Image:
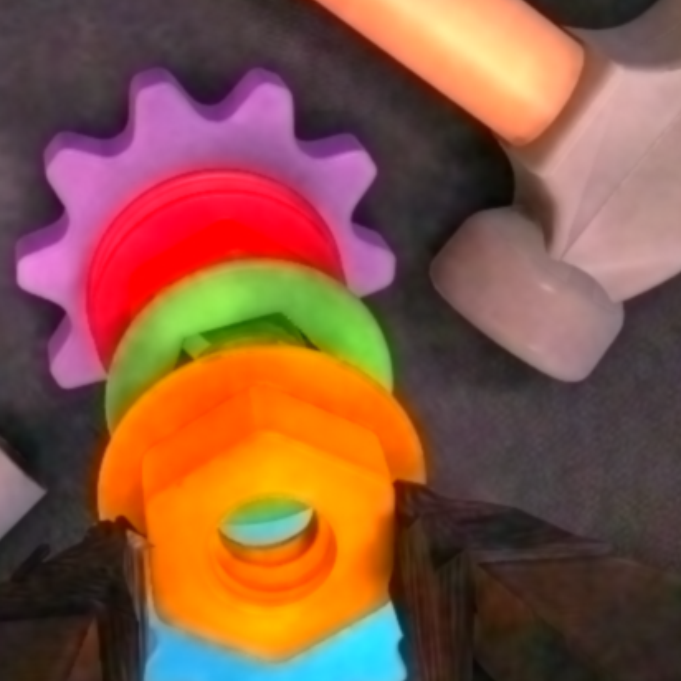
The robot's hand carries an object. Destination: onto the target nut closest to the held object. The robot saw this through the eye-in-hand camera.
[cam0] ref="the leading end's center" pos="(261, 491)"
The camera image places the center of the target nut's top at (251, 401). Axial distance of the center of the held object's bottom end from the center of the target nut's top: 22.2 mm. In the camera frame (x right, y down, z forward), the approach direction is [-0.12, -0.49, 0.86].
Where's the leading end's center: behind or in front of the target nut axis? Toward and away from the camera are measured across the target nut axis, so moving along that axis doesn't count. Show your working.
Leading end at (261, 491), target nut at (251, 401)
Gap along the axis ≈ 22.2 mm
Pushed straight on, it lands at (231, 401)
Its miss has a component of 6.5 px toward the viewer
Scale that way ≈ 7.54 px/mm
Offset = 6.5 / 7.54 = 0.9 mm
Final answer: In front
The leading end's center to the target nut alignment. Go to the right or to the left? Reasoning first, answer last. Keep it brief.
Leading end at (261, 491), target nut at (251, 401)
Gap along the axis ≈ 22.2 mm
Pushed straight on, it lands at (231, 401)
Its miss has a component of 19.1 px to the left
Scale that way ≈ 8.44 px/mm
Offset = 19.1 / 8.44 = 2.3 mm
Final answer: Right
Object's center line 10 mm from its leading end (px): (270, 541)
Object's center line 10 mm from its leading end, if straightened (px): (277, 538)
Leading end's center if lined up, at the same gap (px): (283, 490)
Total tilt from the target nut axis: 4°
